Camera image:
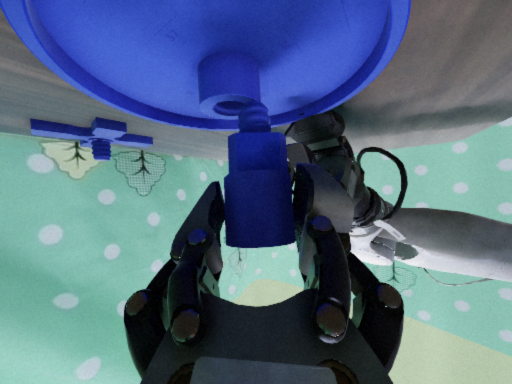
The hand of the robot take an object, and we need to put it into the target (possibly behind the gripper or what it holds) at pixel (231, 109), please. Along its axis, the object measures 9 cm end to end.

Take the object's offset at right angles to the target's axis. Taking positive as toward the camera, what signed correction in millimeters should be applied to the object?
-6.6 mm

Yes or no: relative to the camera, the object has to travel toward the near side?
No

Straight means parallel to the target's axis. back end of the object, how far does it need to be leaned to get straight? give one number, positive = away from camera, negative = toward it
+9.3°

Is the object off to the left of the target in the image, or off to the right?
It's off to the right.

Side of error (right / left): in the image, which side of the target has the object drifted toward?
Right
